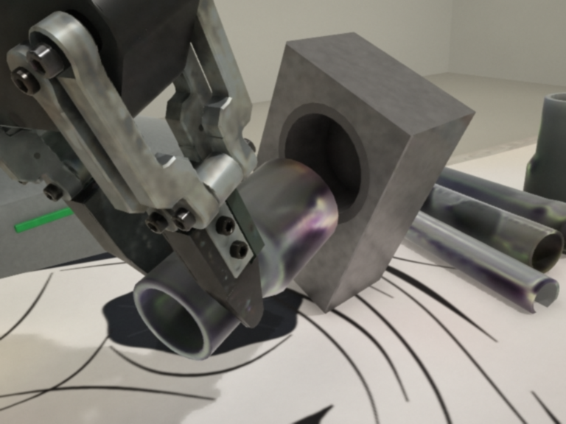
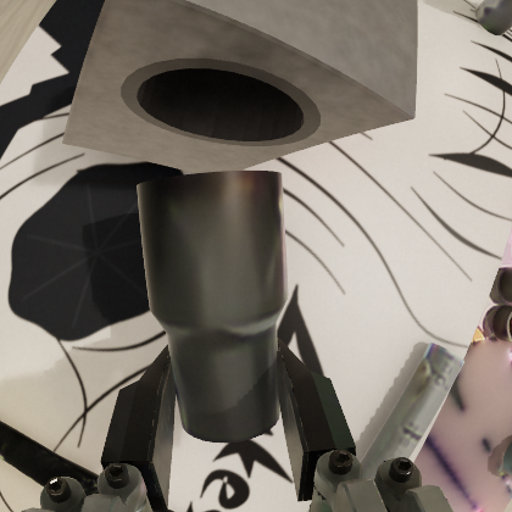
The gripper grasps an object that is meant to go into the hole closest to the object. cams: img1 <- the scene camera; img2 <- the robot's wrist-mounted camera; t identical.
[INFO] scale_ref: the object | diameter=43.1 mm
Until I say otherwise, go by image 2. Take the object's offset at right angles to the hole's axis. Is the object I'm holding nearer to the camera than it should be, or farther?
It's farther than it should be.
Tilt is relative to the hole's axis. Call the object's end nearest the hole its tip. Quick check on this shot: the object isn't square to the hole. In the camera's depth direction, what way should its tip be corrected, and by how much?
Away from the camera, 9°
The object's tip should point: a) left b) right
b
